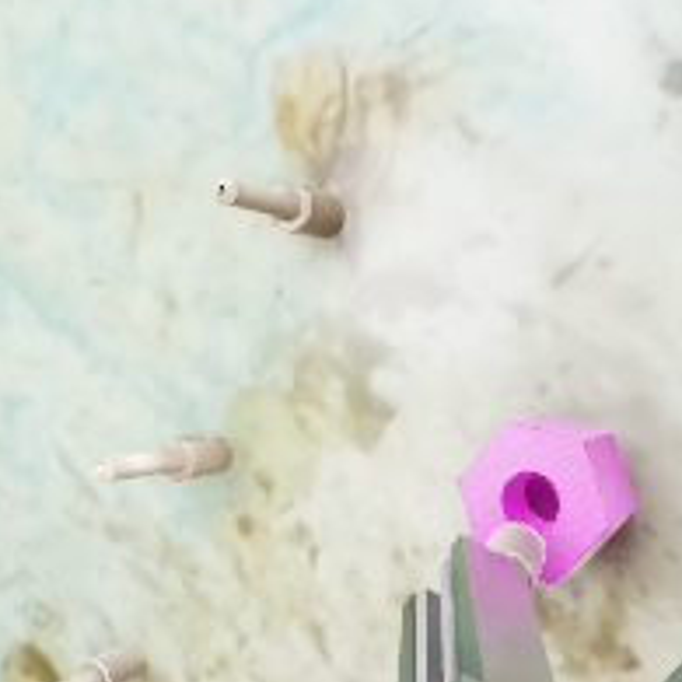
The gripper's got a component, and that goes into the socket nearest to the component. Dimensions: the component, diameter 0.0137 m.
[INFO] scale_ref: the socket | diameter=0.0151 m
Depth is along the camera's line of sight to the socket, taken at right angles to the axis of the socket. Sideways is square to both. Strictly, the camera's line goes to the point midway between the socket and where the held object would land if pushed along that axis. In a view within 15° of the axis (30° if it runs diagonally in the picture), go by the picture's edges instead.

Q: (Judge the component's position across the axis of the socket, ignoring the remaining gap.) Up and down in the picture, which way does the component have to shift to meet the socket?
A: Up

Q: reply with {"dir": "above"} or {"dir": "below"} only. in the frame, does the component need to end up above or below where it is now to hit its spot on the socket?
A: {"dir": "above"}

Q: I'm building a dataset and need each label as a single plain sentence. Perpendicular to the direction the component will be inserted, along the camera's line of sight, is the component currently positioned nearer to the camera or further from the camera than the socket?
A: It is positioned further from the camera.
